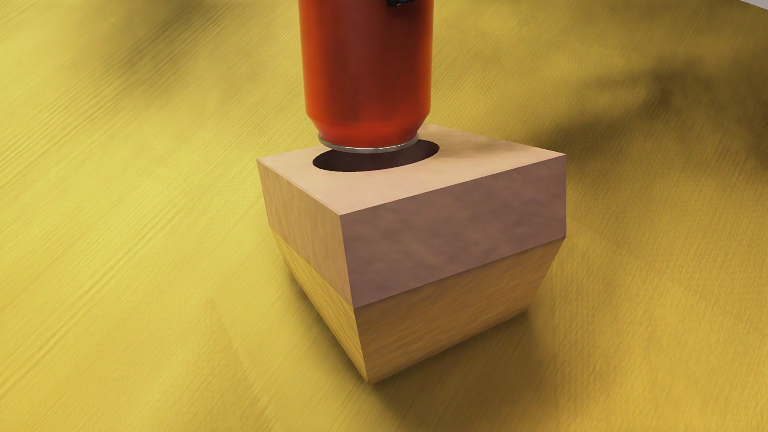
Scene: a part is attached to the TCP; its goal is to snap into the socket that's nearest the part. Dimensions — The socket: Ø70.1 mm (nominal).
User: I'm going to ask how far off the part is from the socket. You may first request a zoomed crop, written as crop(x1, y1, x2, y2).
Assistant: crop(220, 0, 480, 260)
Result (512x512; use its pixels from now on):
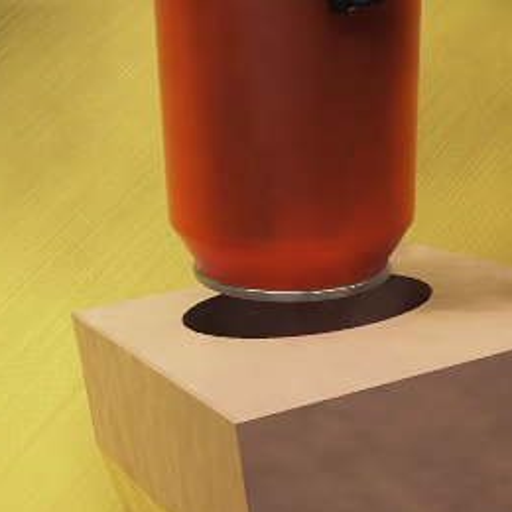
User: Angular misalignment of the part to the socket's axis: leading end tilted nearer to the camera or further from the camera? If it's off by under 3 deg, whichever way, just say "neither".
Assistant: further
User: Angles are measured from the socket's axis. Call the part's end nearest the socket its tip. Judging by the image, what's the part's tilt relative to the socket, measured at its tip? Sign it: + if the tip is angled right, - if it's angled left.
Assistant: -6°
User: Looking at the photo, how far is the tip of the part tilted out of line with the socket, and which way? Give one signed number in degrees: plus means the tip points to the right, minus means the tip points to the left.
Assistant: -6°
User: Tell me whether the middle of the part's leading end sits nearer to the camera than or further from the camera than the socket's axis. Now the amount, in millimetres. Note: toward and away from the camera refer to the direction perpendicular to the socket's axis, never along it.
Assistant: Can't tell exactly from this view: somewhere between 4.0 mm nearer and 7.0 mm further. I'd look again from closer, or from another side.
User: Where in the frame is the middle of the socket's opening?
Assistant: [306, 302]
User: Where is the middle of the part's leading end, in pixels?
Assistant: [292, 270]
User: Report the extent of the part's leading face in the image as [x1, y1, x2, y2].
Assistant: [193, 243, 391, 302]
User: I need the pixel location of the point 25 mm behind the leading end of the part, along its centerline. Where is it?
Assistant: [290, 179]
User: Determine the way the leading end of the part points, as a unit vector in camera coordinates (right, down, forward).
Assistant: [0.01, 0.90, 0.43]
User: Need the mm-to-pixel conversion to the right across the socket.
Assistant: 3.6
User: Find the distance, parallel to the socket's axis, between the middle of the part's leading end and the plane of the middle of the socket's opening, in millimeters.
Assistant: 9.8 mm
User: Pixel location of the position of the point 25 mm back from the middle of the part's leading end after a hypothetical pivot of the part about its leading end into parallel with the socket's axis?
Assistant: [281, 178]
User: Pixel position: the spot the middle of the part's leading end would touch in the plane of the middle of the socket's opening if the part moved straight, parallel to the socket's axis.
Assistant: [296, 305]
